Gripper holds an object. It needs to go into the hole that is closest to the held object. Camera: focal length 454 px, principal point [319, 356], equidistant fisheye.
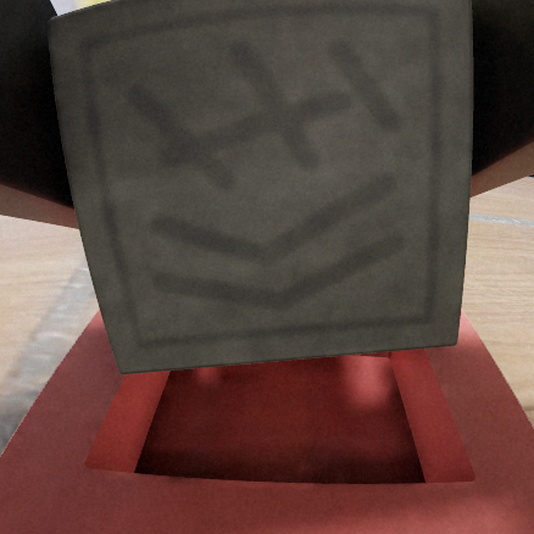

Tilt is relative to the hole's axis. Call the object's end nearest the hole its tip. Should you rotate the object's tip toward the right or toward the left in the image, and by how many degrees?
Toward the left, 7°
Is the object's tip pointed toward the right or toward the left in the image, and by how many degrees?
Toward the right, 7°
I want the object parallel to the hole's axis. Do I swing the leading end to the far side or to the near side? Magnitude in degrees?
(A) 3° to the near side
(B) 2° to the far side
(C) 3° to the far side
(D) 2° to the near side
B
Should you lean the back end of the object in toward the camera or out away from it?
toward
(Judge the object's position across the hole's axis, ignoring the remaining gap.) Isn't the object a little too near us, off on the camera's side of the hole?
No
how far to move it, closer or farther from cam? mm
closer, 11 mm
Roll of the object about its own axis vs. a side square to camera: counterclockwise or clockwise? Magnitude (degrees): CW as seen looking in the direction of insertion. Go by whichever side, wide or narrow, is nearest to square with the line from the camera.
Clockwise, 1°
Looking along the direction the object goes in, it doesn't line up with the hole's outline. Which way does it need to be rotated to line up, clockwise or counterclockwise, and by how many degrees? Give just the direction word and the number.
clockwise 2
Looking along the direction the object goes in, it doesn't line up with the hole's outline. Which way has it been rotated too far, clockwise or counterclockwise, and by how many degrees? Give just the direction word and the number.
counterclockwise 2
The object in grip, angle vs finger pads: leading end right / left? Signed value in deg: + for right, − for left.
0
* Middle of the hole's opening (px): [284, 357]
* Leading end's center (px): [284, 287]
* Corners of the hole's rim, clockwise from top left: [173, 285], [400, 295], [477, 481], [82, 467]
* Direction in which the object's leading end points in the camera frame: [0.05, 0.85, 0.53]
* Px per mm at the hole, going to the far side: 3.0
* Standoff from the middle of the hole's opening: 9 mm
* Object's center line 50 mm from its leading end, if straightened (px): [300, 25]
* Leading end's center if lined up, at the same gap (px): [285, 314]
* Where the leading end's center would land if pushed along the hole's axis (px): [282, 327]
